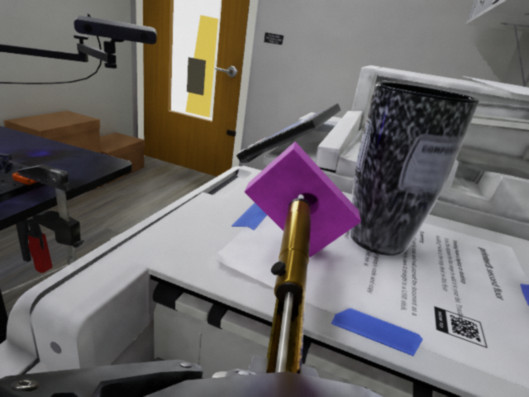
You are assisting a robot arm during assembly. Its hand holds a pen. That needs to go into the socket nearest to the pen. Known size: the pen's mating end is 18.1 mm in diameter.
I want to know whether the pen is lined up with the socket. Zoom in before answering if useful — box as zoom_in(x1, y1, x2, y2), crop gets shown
zoom_in(250, 140, 350, 240)
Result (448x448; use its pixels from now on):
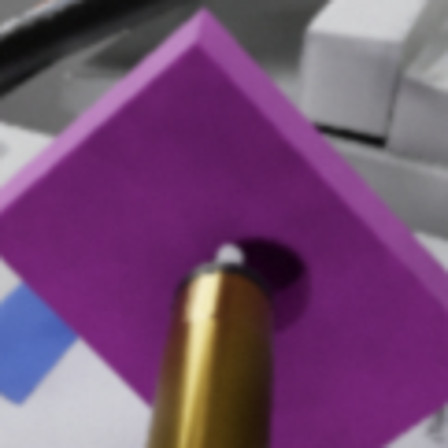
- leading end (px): (229, 256)
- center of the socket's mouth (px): (256, 287)
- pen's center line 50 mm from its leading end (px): (214, 390)
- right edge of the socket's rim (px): (311, 292)
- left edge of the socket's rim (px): (202, 282)
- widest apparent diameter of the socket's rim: 109 px
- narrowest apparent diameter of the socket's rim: 98 px
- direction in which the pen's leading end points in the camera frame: [0.15, -0.45, 0.88]
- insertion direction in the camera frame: [0.14, -0.41, 0.90]
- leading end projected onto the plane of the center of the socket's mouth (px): (229, 255)
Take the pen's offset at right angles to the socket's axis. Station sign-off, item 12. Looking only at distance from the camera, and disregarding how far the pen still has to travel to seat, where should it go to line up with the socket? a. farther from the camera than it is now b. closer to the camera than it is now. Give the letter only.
a
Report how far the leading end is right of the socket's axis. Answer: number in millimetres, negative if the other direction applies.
-5.8
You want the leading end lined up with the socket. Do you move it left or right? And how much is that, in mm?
right, 5.8 mm
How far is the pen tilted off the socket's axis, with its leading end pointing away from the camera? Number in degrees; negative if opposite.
-3
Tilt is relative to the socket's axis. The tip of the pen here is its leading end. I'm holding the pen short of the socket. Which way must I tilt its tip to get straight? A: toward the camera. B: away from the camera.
B
